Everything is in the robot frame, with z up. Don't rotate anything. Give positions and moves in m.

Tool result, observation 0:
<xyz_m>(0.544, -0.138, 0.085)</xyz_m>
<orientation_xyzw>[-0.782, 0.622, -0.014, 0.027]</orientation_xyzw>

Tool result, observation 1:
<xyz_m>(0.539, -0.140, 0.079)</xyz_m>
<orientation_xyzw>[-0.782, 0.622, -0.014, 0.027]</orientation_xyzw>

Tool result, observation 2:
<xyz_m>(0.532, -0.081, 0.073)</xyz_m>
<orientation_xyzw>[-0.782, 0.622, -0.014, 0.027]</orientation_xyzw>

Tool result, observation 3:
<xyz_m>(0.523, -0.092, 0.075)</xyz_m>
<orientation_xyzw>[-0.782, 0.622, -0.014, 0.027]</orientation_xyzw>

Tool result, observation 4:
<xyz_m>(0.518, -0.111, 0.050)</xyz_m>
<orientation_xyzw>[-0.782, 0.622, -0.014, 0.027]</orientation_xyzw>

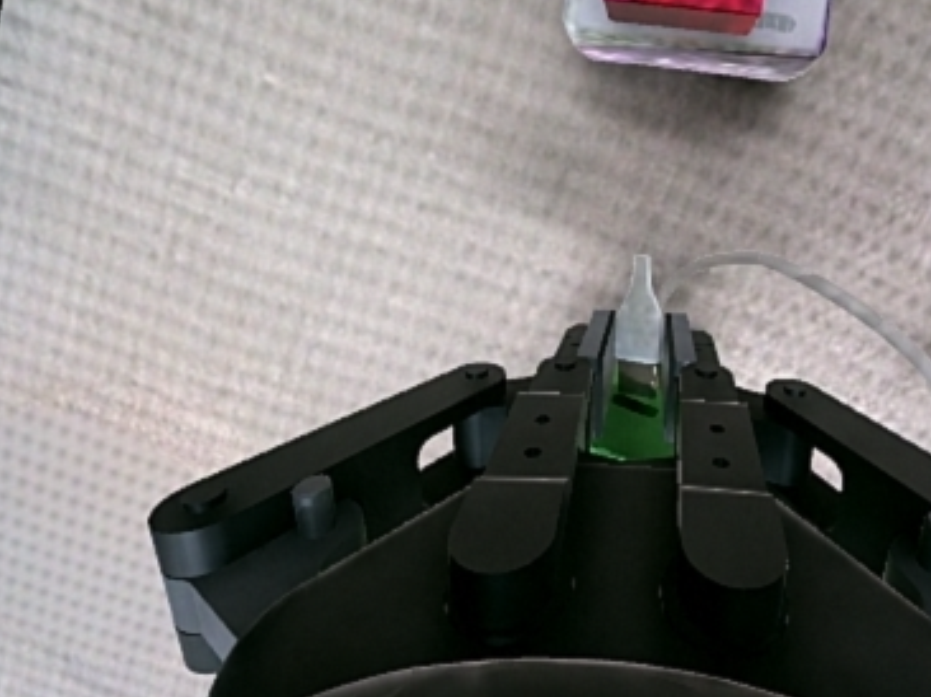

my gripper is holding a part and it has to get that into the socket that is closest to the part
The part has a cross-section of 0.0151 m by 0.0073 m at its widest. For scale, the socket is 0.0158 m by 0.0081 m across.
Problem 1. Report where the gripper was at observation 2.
(0.532, -0.081, 0.073)
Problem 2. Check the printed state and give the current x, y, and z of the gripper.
(0.518, -0.111, 0.050)
